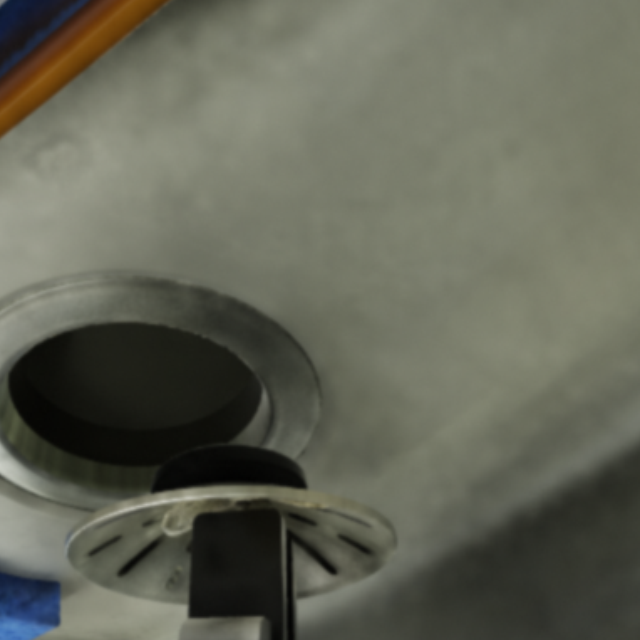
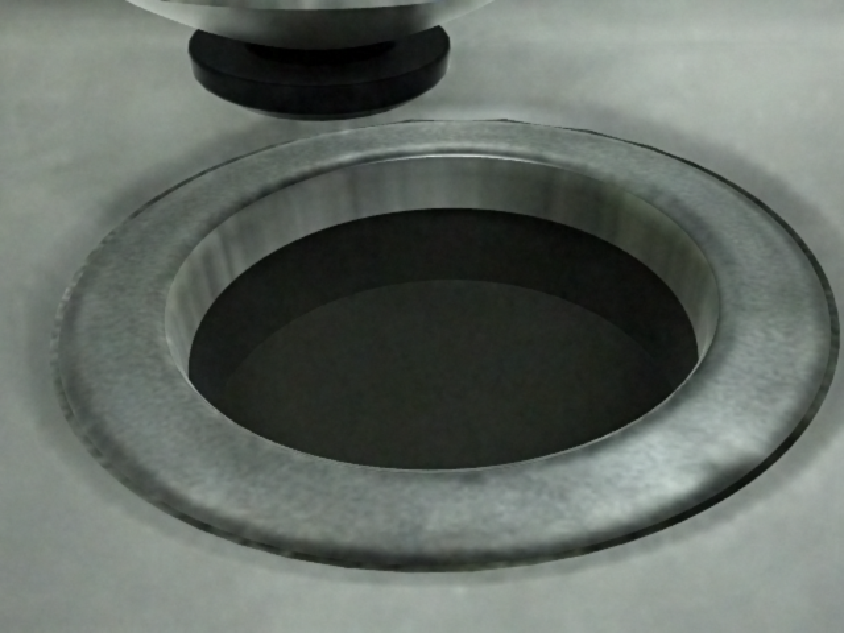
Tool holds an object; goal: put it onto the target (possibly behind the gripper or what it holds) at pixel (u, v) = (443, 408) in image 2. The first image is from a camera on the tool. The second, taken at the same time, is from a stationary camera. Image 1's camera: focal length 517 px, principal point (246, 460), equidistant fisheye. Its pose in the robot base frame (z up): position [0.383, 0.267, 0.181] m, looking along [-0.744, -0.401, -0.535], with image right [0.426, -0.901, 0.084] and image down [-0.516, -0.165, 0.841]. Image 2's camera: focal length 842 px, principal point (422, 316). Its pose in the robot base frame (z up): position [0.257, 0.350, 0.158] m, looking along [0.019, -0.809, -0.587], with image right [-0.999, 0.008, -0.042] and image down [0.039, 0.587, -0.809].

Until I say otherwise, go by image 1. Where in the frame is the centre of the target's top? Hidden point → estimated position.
(137, 357)

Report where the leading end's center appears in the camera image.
(229, 475)

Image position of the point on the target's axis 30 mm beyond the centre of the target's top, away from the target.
(132, 427)

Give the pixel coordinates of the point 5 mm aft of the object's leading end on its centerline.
(229, 492)

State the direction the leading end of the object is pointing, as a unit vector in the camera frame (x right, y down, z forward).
[-0.04, -0.87, 0.50]

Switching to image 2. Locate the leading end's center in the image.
(323, 79)

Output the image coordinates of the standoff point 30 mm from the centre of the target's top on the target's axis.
(438, 268)

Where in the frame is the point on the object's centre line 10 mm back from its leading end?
(319, 18)

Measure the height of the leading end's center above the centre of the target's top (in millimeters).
53

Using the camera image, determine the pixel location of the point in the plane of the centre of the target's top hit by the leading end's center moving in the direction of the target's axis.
(352, 335)

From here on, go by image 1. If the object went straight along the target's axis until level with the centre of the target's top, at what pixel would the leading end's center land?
(218, 338)

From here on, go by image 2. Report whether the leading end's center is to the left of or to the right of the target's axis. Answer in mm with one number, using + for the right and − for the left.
-16

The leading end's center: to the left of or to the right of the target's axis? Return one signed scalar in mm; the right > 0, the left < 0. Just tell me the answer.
-16

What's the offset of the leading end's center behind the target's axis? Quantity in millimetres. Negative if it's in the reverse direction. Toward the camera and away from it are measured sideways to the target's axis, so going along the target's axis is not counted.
24

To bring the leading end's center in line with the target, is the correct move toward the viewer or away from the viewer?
toward

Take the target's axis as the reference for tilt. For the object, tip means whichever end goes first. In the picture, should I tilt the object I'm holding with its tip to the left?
No

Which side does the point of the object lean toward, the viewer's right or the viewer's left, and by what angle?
The viewer's left, 3°

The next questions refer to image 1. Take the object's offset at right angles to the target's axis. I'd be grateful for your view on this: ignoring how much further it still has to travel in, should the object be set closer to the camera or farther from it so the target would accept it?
farther

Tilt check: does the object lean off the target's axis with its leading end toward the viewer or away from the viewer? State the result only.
toward

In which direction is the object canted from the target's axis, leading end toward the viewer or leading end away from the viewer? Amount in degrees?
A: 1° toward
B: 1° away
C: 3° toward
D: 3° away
C
